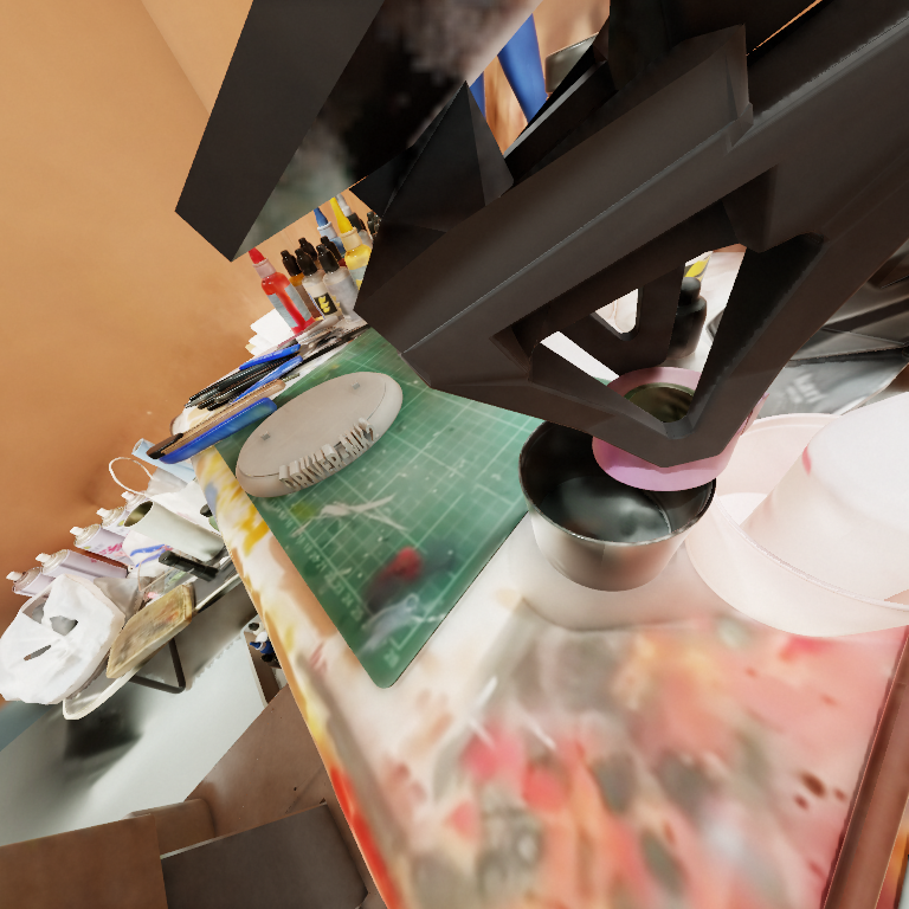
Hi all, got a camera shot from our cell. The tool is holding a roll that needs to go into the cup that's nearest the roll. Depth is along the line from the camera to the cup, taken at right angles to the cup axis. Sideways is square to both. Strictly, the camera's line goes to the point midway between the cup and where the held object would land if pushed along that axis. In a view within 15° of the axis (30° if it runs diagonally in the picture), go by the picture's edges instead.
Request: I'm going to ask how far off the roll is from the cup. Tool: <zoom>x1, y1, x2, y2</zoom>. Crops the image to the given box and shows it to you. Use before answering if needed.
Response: <zoom>389, 200, 909, 720</zoom>
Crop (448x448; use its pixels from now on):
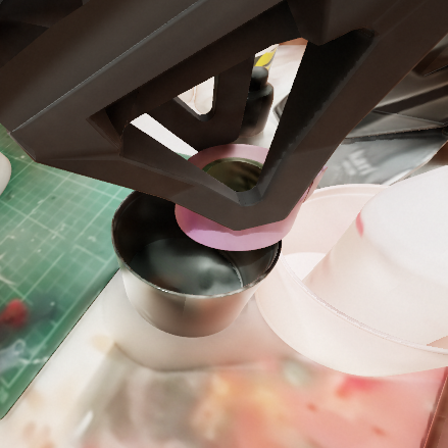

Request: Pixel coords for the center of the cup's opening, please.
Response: [187, 225]

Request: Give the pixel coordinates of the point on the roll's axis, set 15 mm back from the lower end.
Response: [234, 184]

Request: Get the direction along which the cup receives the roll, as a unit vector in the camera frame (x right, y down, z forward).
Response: [0.28, 0.63, 0.73]

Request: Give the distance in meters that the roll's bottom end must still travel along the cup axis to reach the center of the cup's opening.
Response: 0.0014 m

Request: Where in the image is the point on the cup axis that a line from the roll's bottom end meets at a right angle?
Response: [187, 223]

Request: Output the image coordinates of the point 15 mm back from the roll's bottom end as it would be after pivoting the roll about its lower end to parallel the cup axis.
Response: [235, 184]

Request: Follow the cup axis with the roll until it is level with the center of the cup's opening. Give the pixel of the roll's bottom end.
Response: [227, 212]

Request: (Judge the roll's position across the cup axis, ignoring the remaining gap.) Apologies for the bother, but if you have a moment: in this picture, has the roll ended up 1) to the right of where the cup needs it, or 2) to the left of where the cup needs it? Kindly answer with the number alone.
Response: 1

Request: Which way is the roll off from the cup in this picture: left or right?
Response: right

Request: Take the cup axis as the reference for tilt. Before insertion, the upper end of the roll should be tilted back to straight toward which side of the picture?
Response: Right

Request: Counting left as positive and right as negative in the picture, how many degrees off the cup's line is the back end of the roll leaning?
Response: 1.9°

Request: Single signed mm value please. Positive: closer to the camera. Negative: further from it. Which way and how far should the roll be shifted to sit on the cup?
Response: 10.9
